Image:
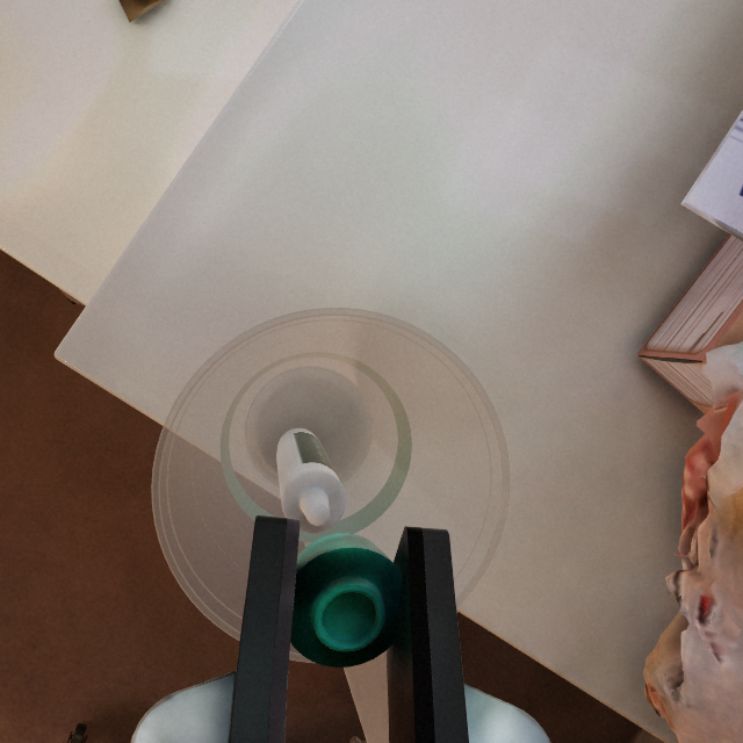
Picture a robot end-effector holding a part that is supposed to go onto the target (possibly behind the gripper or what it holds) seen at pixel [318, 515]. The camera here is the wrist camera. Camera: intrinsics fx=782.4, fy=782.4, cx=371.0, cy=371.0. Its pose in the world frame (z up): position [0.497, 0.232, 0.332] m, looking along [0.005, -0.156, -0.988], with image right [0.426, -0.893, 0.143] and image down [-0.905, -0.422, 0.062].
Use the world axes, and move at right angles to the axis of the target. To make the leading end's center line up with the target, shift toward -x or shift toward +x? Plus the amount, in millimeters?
2.9 mm -x
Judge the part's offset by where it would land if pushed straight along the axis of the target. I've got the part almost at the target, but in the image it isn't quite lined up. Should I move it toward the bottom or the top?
bottom
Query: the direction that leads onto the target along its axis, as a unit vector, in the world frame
[0.00, 0.00, -1.00]
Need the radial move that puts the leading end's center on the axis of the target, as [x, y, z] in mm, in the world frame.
[-2.9, -2.7, 0.0]
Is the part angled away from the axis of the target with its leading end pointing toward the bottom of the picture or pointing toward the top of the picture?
down
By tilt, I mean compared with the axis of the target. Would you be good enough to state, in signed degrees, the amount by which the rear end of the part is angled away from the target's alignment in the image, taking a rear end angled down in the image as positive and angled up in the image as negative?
-7°
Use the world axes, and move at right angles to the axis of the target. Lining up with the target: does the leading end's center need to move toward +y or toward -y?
-y
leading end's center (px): [338, 580]
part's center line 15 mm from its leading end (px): [344, 599]
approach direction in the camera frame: [-0.14, -0.06, 0.99]
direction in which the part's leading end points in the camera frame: [-0.11, 0.06, 0.99]
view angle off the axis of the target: 15°
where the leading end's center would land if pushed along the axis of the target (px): [313, 501]
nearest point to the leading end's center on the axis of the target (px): [344, 600]
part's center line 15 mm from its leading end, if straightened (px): [347, 610]
